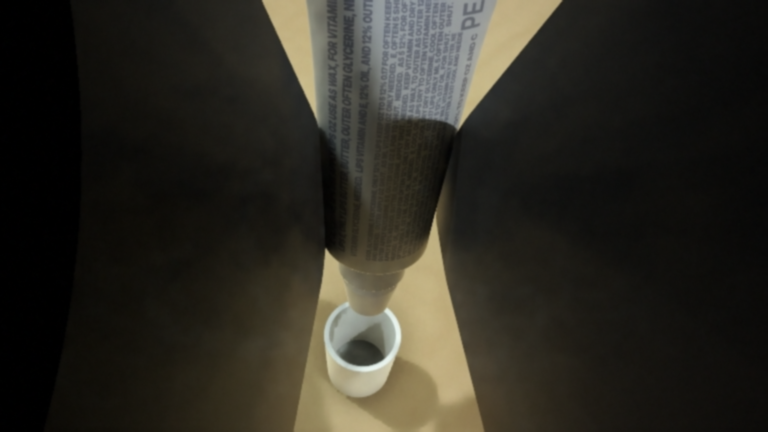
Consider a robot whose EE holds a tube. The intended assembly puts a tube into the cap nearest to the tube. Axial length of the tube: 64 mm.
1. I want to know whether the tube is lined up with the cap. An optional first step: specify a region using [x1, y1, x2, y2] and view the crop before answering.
[170, 82, 520, 432]
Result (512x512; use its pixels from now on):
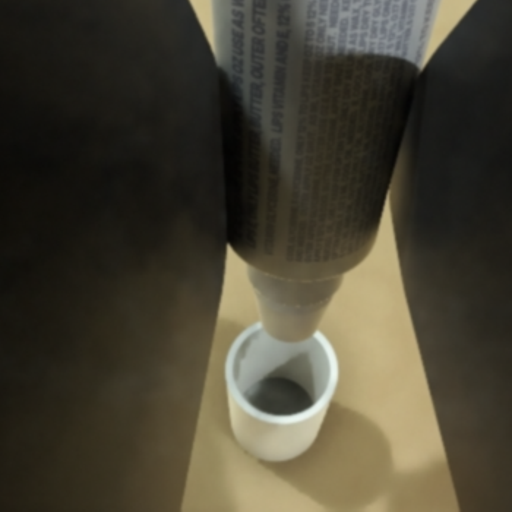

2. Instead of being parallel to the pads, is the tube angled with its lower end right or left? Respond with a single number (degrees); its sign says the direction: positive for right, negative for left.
-3

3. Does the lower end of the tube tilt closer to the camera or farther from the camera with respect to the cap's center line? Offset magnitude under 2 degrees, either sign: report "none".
Closer

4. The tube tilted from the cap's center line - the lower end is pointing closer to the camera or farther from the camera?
Closer

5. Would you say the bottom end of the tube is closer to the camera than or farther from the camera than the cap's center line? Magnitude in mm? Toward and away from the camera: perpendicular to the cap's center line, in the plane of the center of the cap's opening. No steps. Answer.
1.6 mm closer

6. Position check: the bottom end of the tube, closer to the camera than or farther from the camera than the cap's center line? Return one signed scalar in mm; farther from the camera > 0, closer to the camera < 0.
-1.6

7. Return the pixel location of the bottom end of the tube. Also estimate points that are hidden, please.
(289, 321)

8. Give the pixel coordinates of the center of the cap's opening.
(282, 368)

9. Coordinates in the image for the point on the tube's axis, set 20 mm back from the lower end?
(304, 193)

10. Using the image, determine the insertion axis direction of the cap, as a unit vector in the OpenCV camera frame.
[-0.09, 0.57, 0.82]

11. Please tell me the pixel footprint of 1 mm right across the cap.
7.5

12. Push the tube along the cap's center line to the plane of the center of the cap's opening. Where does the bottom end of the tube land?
(280, 379)
